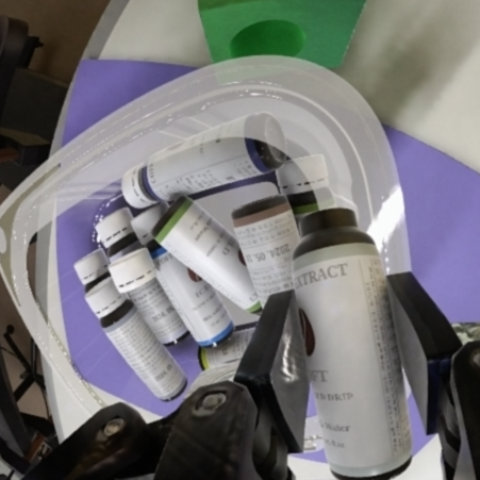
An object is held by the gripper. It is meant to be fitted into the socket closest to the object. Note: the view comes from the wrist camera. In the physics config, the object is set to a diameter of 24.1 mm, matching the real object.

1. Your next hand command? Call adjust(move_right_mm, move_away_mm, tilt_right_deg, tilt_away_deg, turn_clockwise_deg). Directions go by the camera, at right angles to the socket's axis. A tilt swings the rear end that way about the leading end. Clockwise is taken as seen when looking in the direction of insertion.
adjust(-4.6, -2.3, 2, 14, 0)
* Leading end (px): (327, 219)
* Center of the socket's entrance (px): (267, 45)
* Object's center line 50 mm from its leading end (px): (360, 400)
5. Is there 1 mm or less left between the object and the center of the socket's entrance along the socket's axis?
No
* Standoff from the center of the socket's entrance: 61.7 mm
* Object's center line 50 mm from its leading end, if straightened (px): (363, 384)
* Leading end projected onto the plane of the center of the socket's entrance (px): (282, 46)
